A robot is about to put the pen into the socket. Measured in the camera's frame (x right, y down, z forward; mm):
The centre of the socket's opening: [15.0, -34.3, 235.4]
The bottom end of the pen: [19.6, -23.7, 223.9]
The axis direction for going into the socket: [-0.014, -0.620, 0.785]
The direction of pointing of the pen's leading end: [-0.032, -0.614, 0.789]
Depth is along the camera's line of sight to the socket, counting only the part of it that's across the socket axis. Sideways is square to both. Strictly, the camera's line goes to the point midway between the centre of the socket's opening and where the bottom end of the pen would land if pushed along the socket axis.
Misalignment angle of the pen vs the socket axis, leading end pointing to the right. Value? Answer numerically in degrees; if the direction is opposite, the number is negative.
-1
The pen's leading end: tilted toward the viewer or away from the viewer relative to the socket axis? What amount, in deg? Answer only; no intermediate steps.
0°
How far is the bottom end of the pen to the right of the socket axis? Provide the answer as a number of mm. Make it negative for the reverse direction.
+4.1
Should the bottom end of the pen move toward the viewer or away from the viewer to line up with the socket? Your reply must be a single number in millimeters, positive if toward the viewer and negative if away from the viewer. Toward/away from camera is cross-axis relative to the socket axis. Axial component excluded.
+1.8
